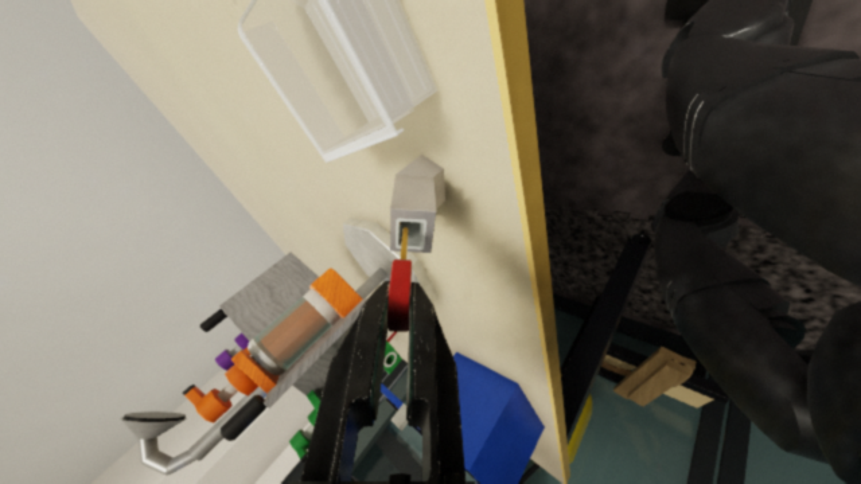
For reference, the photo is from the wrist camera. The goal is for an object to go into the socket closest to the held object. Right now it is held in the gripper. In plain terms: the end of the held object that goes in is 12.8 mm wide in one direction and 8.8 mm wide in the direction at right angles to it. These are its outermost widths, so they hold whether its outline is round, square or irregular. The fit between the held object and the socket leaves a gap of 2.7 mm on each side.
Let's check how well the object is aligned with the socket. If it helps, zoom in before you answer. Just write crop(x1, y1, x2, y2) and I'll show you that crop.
crop(350, 180, 490, 320)
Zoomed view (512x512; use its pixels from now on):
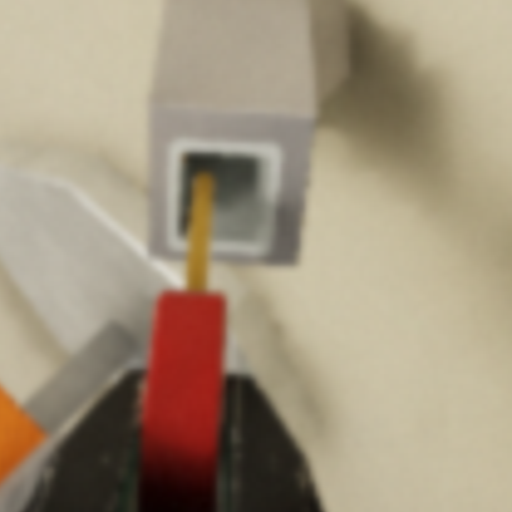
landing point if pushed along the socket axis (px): [204, 186]
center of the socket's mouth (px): [223, 199]
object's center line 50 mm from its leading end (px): [183, 450]
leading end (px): [204, 189]
